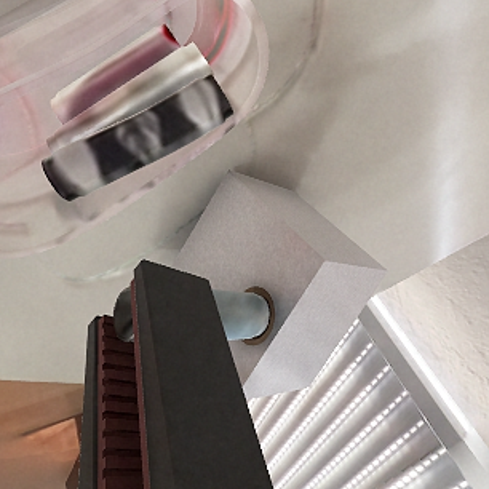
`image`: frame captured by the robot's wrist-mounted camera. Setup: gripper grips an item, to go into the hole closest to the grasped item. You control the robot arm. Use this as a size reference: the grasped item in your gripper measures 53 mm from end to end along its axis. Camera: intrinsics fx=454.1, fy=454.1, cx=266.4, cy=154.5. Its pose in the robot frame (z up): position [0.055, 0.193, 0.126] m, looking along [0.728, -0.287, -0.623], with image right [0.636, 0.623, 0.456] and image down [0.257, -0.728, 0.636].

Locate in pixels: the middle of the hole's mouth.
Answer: (253,315)

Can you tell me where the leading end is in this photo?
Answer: (255,315)

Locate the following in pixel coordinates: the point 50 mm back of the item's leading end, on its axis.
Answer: (137,313)

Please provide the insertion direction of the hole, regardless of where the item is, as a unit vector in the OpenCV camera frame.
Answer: [0.64, 0.26, 0.73]

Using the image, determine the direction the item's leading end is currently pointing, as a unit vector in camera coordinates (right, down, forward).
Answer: [0.63, 0.27, 0.73]

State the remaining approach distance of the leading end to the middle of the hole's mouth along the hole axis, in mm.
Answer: 4.1 mm

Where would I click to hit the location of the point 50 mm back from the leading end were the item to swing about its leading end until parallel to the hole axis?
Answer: (136,315)

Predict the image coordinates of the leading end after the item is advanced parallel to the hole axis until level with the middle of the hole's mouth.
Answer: (262,315)

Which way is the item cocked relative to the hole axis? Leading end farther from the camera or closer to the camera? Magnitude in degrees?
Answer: 0 deg

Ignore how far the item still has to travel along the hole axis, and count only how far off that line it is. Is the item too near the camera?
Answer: Yes

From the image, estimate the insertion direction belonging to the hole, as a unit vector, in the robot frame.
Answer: [1.00, 0.00, 0.00]

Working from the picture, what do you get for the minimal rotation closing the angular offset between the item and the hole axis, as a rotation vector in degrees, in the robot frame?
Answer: [0, 0, 1]

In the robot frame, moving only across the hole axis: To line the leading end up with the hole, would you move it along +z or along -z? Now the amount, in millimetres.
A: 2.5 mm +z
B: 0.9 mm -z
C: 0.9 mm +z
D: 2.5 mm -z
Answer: D

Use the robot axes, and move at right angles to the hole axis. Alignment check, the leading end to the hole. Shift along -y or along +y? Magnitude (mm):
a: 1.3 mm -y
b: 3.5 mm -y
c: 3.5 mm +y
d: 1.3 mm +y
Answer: b

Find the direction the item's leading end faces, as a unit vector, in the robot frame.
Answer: [1.00, -0.01, 0.01]
